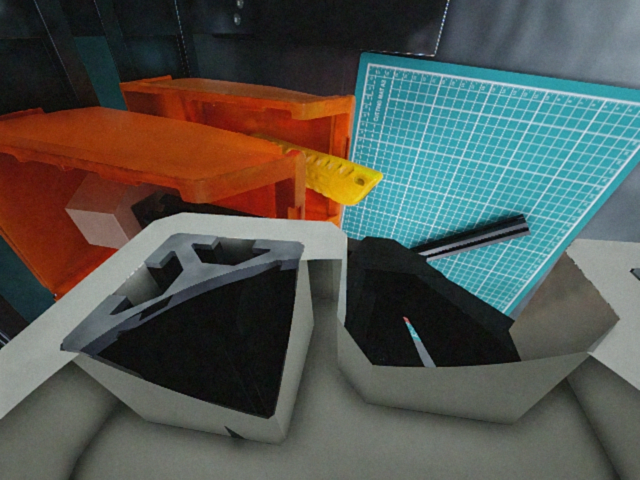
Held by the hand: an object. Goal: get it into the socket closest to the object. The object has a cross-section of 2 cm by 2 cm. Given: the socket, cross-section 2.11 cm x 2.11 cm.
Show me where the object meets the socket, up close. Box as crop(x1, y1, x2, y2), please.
crop(110, 170, 220, 280)
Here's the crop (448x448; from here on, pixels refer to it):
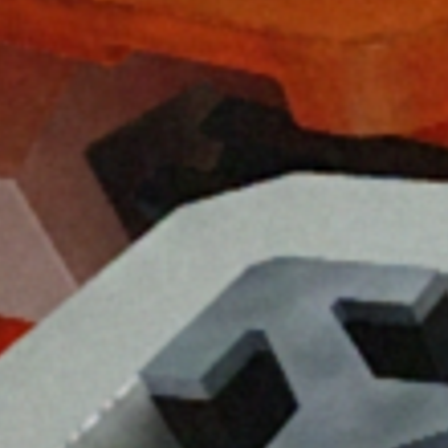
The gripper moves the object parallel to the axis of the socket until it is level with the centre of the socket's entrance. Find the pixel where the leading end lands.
(205, 190)
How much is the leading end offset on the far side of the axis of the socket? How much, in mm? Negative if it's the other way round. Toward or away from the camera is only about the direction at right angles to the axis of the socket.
3.8
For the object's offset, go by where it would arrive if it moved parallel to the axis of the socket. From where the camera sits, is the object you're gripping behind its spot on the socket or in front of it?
Behind
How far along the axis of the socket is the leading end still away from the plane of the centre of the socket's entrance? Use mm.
3.4 mm
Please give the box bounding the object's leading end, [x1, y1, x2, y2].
[127, 91, 306, 289]
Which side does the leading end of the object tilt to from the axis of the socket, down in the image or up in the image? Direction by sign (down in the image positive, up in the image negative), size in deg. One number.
-7
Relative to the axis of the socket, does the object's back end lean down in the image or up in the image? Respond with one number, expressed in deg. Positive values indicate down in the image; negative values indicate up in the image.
7
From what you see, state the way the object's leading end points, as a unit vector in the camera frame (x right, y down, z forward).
[-0.92, -0.23, 0.33]
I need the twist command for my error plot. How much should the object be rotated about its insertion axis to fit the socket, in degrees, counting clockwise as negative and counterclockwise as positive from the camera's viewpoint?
-18°
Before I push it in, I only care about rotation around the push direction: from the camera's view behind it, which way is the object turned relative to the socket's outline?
Counterclockwise
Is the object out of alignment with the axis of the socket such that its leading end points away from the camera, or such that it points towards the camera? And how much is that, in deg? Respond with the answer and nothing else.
Away, 1 deg
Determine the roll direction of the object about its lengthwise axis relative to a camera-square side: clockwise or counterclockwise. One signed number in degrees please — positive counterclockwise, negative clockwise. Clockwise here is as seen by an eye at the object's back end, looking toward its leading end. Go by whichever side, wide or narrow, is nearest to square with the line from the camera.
-28
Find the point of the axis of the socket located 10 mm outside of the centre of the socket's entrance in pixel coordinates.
(238, 186)
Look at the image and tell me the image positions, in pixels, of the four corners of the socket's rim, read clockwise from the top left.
(80, 149), (208, 77), (268, 206), (156, 286)
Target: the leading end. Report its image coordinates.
(224, 192)
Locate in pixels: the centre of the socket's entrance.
(182, 180)
